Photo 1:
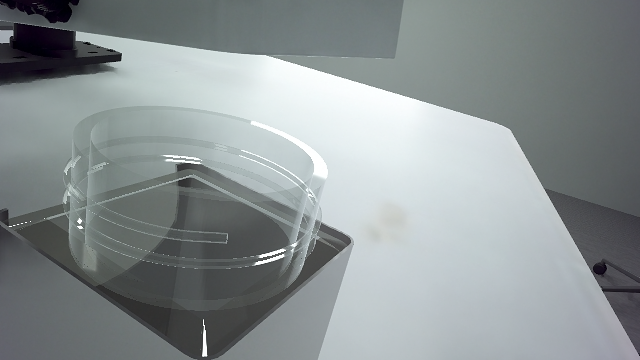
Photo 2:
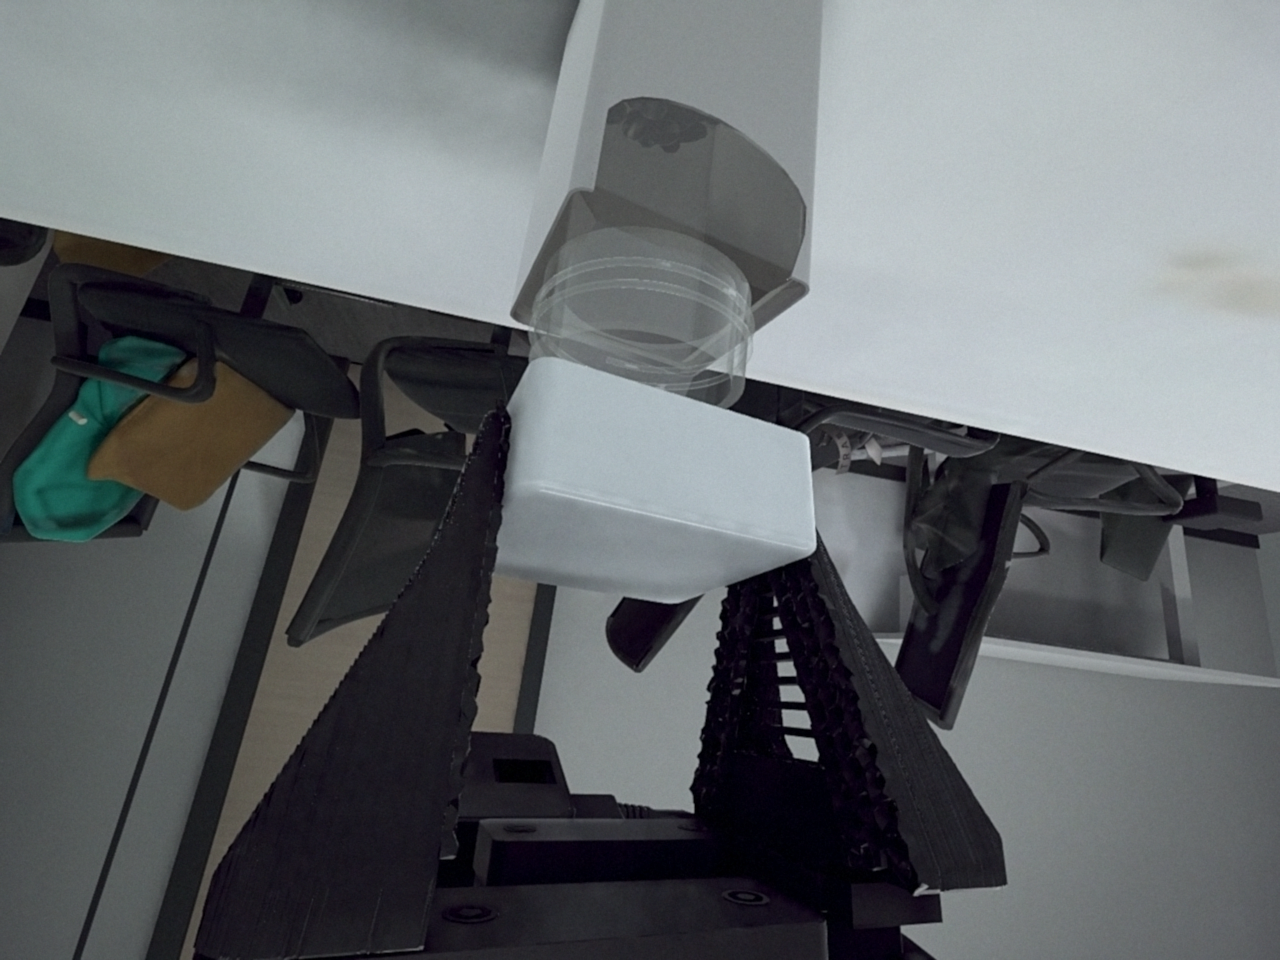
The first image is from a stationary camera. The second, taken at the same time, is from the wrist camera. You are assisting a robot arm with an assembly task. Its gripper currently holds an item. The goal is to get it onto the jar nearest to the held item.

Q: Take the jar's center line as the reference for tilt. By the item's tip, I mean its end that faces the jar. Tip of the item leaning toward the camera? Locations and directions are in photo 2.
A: No

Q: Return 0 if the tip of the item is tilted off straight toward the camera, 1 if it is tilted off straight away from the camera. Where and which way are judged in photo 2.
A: 1

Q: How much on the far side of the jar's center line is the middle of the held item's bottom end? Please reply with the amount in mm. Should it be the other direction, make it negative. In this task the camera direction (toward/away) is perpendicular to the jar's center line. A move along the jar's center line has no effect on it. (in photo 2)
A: -3.3

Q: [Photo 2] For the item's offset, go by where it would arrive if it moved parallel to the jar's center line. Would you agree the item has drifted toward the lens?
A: Yes

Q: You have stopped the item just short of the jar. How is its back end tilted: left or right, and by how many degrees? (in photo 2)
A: Right, 3°

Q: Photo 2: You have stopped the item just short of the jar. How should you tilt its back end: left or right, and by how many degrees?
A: Left, 3°
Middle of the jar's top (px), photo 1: (210,144)
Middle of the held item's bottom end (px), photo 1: (211,40)
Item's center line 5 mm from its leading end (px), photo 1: (211,13)
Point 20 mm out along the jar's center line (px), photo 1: (225,51)
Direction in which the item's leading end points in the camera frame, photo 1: [-0.11, 0.95, 0.30]
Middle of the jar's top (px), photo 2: (636,379)
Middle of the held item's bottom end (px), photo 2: (626,458)
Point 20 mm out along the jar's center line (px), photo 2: (625,457)
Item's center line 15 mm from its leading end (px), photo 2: (621,520)
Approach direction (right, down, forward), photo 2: [0.12, -0.95, 0.28]
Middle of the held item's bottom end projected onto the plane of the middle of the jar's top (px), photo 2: (637,373)
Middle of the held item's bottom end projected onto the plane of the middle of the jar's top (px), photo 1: (196,140)
